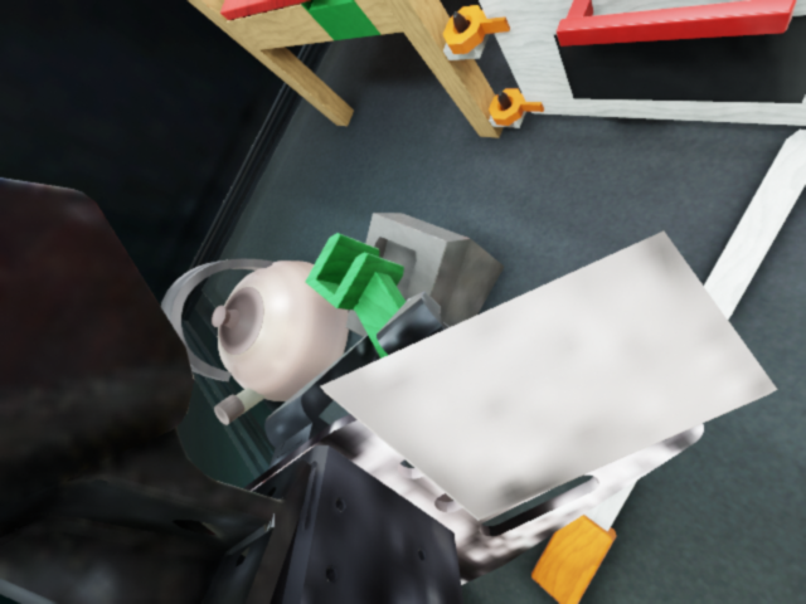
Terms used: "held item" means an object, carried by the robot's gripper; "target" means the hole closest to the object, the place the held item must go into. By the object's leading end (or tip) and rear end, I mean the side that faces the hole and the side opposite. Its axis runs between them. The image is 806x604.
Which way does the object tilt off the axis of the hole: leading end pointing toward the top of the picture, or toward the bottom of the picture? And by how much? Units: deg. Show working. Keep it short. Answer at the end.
Leading end at [378, 280]
30 mm back along its center line: [347, 272]
If it were straight, that would be at [344, 288]
The difference has a component of 15.0 px toward the top of the picture
At about 2.08 px/mm, that's 15.0 / 2.08 = 7.2 mm
Its rear end leans asin(7.2 / 30) = 14° that way, so its leading end points toward the bottom of the picture
Answer: 14° down
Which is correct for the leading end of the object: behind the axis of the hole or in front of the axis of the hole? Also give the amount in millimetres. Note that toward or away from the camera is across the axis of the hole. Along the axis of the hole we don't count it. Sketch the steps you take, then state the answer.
Leading end at [378, 280], hole at [390, 271]
Gap along the axis ≈ 15.3 mm
Pushed straight in, it lands at [393, 276]
Its miss has a component of 1.7 px toward the viewer
Scale that way ≈ 1.45 px/mm
Offset = 1.7 / 1.45 = 1.2 mm
Answer: 1.2 mm in front
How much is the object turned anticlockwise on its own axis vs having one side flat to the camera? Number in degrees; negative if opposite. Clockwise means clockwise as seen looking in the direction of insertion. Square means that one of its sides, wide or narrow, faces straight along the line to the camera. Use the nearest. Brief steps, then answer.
Across its leading end, its midline runs from [365, 301] to [391, 258]
Square to the camera, that would run from [372, 305] to [384, 255]
So it's rolled about 20° clockwise
Answer: -20
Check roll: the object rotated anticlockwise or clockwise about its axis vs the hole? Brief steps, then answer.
Across its leading end, its midline runs from [365, 301] to [391, 258]
Matched to the hole, that would run from [368, 303] to [388, 256]
So it's rolled about 10° clockwise
Answer: Clockwise
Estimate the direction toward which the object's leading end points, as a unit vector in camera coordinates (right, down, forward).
[0.45, 0.08, 0.89]
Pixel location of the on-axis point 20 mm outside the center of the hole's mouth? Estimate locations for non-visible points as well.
[370, 275]
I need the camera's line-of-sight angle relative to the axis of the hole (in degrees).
33
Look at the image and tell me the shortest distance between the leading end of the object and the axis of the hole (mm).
3.6
